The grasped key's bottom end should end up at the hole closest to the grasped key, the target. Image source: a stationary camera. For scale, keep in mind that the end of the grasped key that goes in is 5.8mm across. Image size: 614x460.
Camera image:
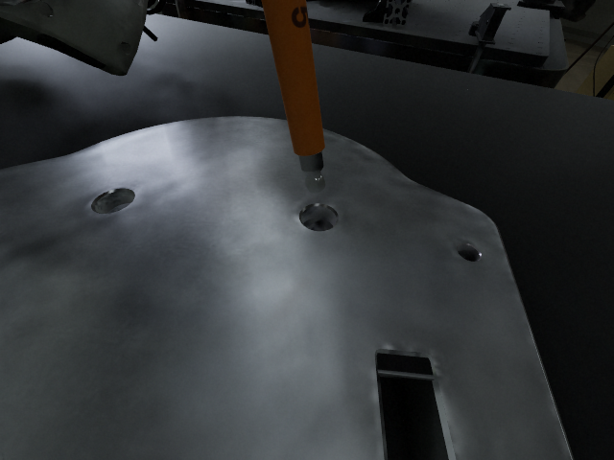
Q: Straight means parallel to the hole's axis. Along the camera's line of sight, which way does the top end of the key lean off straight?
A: Away from the camera

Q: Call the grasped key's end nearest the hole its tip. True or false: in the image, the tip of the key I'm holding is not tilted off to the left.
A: True

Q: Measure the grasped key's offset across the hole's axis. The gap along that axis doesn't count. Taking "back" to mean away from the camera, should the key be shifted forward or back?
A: back

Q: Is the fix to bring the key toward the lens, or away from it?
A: Away from the lens, 6 mm.

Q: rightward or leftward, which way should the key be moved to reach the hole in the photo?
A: rightward

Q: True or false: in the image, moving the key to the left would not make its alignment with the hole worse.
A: False

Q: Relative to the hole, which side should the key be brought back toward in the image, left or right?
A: Right
